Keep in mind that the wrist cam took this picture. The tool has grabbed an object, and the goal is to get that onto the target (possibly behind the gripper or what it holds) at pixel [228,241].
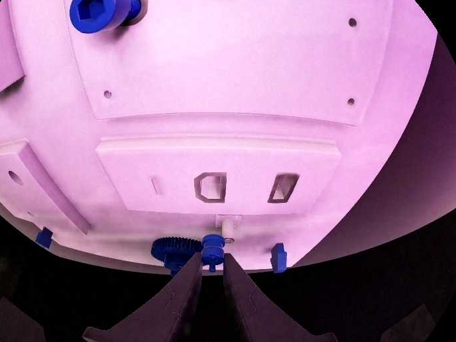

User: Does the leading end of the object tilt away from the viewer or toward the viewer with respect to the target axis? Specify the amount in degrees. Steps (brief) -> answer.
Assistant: If it were straight, the object would be seen about 66° from end-on
It's seen about 54° from end-on
Its rear end leans 66 - 54 = 12° toward the viewer, so its leading end points away from the viewer
Answer: 12 degrees away
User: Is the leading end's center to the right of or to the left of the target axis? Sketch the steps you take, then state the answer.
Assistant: Leading end at (213, 240), target at (228, 241)
Gap along the axis ≈ 2.1 mm
Pushed straight on, it lands at (213, 237)
Its miss has a component of 14.6 px to the left
Scale that way ≈ 1.54 px/mm
Offset = 14.6 / 1.54 = 9.5 mm
Answer: left
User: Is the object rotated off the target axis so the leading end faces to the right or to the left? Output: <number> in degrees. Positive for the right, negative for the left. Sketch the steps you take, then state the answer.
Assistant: Leading end at (213, 240)
20 mm back along its center line: (212, 268)
If it were straight, that would be at (212, 270)
The difference has a component of 0.1 px to the right
At about 1.74 px/mm, that's 0.1 / 1.74 = 0.1 mm
Its rear end leans asin(0.1 / 20) = 0° that way
Answer: 0
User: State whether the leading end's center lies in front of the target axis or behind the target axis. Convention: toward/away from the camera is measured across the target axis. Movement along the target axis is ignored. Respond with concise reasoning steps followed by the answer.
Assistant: Leading end at (213, 240), target at (228, 241)
Gap along the axis ≈ 2.1 mm
Pushed straight on, it lands at (213, 237)
Its miss has a component of 3.7 px toward the viewer
Scale that way ≈ 0.62 px/mm
Offset = 3.7 / 0.62 = 6.0 mm
Answer: in front
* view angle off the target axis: 66 degrees
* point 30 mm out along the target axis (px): (228, 285)
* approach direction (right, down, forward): [0.05, -0.73, 0.68]
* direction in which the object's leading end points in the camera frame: [0.05, -0.57, 0.82]
